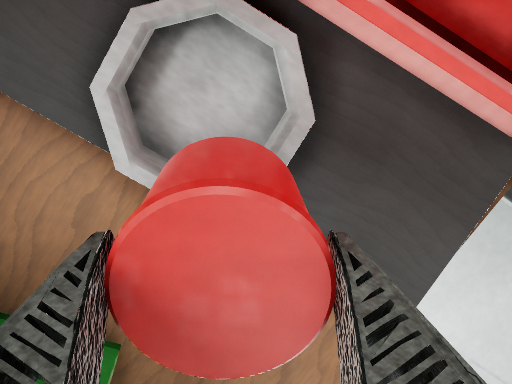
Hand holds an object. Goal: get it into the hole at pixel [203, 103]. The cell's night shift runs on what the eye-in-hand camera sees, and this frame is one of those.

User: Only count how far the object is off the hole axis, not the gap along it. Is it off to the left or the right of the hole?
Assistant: right

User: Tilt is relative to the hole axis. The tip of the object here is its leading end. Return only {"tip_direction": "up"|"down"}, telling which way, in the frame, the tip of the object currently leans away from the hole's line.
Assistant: {"tip_direction": "up"}

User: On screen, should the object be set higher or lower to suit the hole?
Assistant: higher

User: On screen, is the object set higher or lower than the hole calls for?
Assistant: lower
